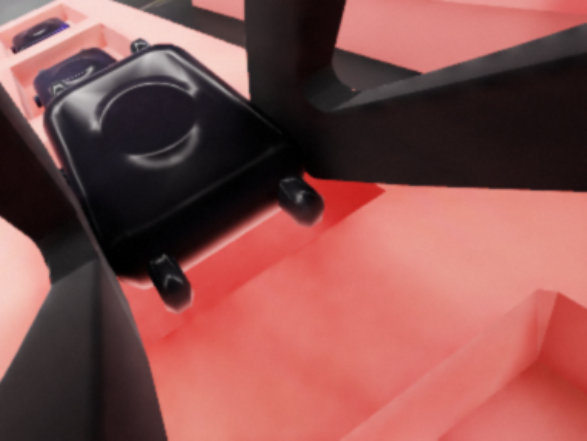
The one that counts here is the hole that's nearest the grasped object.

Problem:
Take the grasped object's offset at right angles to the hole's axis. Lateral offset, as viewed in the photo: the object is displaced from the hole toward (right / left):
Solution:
Right
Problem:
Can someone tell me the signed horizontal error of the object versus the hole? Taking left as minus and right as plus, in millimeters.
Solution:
+1.0 mm
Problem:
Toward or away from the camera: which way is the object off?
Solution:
Toward the camera
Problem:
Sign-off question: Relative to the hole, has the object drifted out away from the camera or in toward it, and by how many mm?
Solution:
In toward the camera, 6.3 mm
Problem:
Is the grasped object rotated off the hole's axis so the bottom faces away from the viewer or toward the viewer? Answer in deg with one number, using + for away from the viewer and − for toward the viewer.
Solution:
14.4
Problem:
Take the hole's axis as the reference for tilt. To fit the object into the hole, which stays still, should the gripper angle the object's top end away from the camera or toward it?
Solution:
Angle the top end 14.4 degrees away from the camera.
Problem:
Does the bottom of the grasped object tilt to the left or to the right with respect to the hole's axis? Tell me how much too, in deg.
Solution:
3.0° left
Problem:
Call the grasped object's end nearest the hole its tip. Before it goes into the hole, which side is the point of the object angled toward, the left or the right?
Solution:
It's angled toward the left.
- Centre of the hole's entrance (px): (156, 163)
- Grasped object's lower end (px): (157, 151)
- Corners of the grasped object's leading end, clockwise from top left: (44, 127), (173, 58), (324, 186), (128, 311)
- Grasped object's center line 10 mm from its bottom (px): (147, 116)
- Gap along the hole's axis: 7.8 mm
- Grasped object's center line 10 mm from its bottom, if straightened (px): (140, 109)
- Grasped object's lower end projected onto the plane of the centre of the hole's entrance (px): (169, 181)
